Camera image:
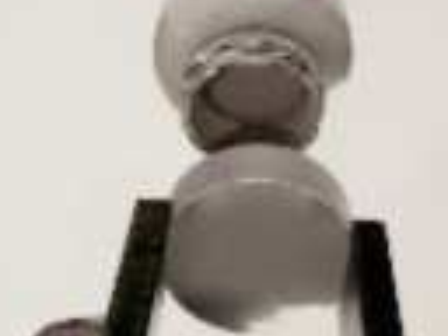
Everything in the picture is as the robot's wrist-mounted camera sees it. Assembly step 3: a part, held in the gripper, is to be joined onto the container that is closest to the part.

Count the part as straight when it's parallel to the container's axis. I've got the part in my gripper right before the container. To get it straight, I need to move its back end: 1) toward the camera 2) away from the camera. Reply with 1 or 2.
2

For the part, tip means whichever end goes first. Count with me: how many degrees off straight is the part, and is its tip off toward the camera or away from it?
5 degrees, away from the camera.

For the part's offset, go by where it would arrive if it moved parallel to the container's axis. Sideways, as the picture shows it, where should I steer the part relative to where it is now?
Further left

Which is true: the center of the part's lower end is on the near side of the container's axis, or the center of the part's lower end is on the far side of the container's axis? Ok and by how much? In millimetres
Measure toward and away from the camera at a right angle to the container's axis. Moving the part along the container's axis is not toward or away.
far side, 3.6 mm
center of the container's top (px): x=252, y=118
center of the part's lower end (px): x=258, y=222
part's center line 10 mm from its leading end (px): x=257, y=257
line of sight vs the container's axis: 38°
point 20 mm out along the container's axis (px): x=250, y=174
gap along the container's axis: 30.4 mm
